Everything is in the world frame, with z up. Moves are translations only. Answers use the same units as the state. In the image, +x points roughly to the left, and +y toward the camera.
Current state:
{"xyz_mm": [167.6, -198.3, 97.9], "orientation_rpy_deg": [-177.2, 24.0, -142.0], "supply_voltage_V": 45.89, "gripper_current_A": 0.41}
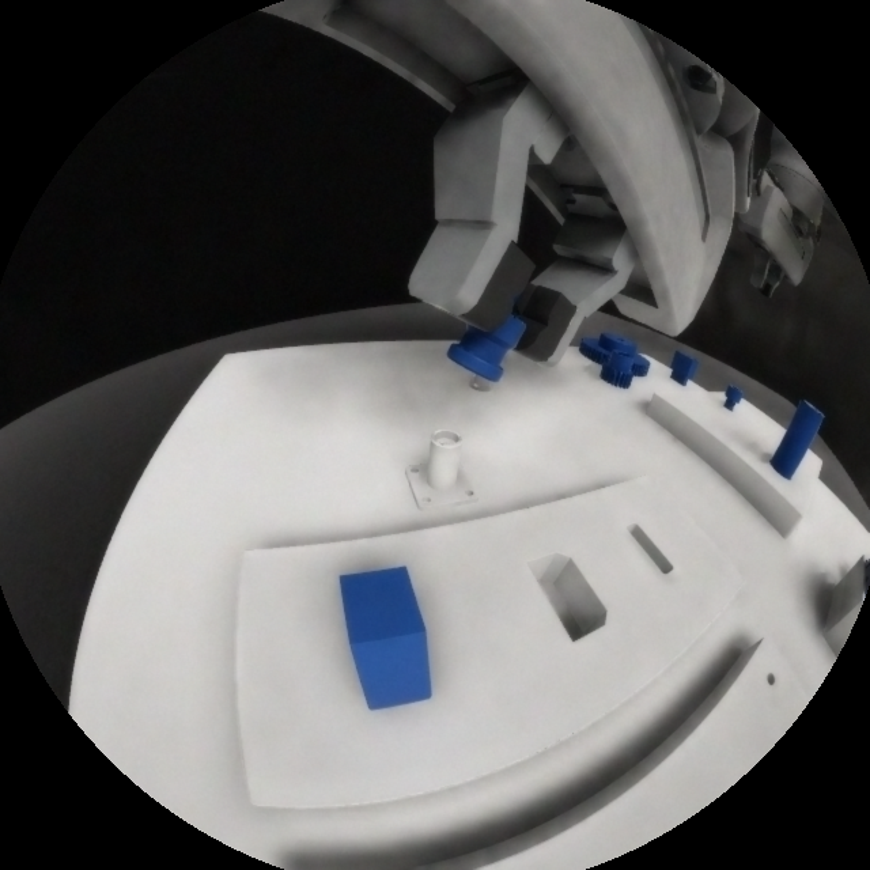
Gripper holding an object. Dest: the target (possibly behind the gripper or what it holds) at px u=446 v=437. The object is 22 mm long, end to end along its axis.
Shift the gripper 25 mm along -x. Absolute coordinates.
[142.6, -198.3, 97.9]

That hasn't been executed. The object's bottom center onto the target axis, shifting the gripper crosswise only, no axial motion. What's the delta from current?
[3.9, 2.7, 0.0]
